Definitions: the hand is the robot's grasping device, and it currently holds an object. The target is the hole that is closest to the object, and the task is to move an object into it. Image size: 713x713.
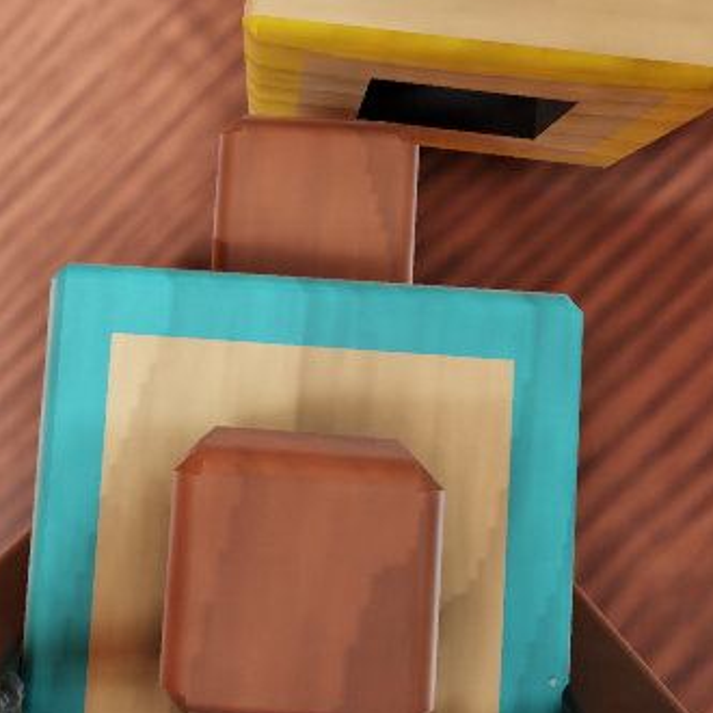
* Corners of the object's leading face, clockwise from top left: [220, 109], [422, 120], [402, 149], [228, 139]
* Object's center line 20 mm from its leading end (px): [301, 409]
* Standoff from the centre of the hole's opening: 2.9 mm
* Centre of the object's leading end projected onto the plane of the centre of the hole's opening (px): [322, 91]
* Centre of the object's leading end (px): [317, 130]

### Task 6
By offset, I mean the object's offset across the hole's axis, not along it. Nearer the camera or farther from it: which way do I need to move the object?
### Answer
Farther from it.

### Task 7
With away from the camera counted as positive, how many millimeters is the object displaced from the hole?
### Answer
-2.0 mm

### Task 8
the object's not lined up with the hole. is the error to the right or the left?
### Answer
to the left

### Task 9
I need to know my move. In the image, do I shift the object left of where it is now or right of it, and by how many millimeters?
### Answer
Right of it, 9.9 mm
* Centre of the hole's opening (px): [458, 111]
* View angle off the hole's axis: 78 degrees
